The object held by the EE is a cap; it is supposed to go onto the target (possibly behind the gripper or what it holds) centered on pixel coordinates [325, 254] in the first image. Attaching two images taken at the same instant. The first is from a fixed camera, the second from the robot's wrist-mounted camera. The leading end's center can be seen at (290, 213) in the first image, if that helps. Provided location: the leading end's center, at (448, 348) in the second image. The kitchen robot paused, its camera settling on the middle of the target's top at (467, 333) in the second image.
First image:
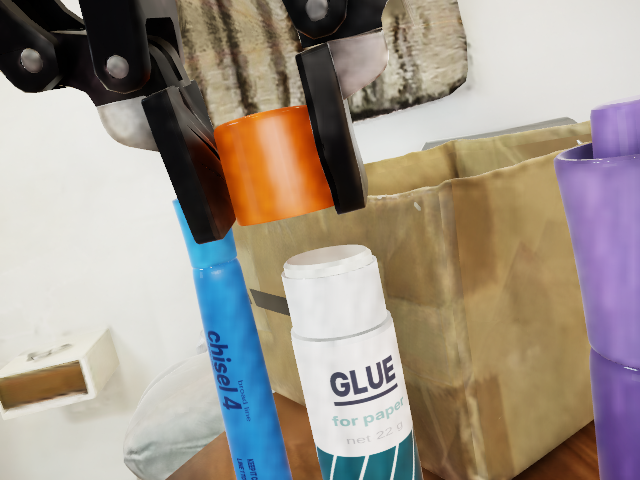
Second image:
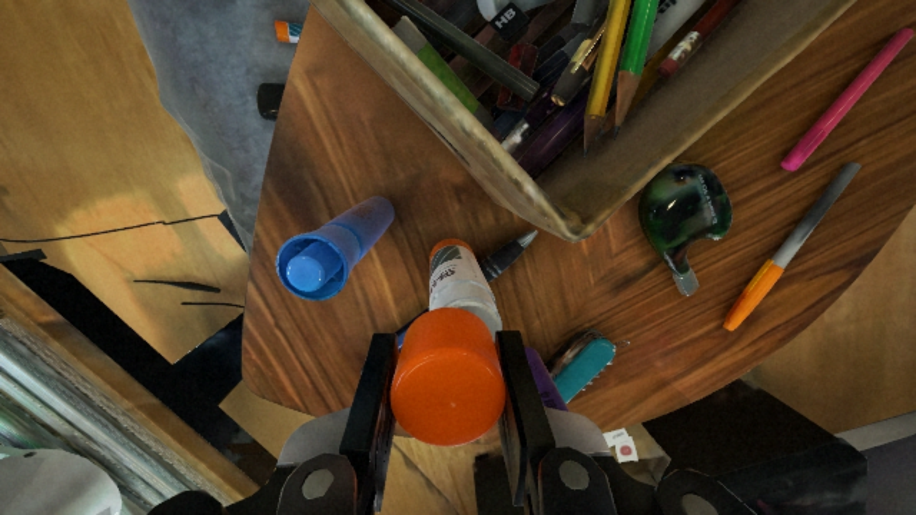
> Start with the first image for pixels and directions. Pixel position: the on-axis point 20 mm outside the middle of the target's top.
(310, 177)
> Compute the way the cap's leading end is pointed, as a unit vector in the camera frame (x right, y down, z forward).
[0.22, 0.97, 0.13]
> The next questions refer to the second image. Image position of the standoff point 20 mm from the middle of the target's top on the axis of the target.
(475, 367)
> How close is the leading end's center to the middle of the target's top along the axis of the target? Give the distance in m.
0.0117 m
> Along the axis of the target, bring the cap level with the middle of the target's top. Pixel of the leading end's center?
(446, 330)
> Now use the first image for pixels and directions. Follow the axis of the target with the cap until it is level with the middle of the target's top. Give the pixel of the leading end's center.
(299, 257)
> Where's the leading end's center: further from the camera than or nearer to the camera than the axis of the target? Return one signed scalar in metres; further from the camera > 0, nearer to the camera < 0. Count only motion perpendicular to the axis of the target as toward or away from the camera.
0.0030
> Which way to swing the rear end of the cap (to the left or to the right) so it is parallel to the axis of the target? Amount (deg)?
1.5 deg right
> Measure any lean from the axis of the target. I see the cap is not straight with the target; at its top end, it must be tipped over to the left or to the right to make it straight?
It must be tipped to the right.
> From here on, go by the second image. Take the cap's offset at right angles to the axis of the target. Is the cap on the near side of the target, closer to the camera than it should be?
Yes
